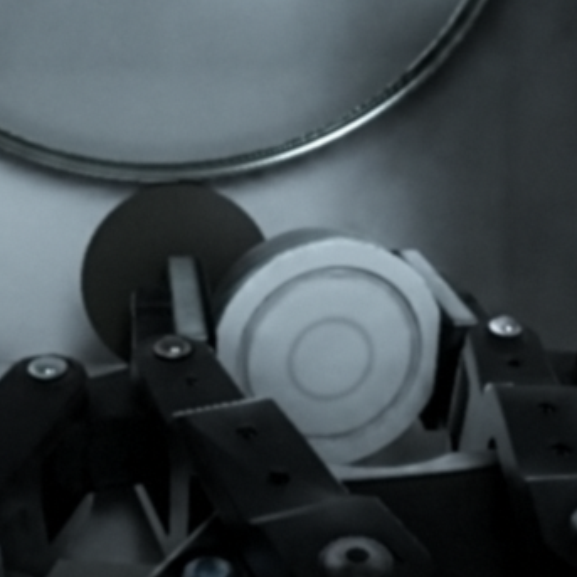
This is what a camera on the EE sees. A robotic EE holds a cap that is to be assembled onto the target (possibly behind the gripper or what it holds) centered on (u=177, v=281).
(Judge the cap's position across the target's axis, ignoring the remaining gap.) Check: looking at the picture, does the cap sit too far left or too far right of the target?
Too far right
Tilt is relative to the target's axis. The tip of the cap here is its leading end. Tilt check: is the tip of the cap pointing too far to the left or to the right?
left
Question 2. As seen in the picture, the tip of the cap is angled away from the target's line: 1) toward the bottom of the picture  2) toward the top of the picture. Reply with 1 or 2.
2
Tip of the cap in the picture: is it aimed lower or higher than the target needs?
higher
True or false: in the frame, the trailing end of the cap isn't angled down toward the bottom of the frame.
False
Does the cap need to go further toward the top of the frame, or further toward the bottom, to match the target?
Further toward the top
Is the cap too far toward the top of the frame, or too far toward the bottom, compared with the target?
Too far toward the bottom
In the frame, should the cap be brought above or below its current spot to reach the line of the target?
Above
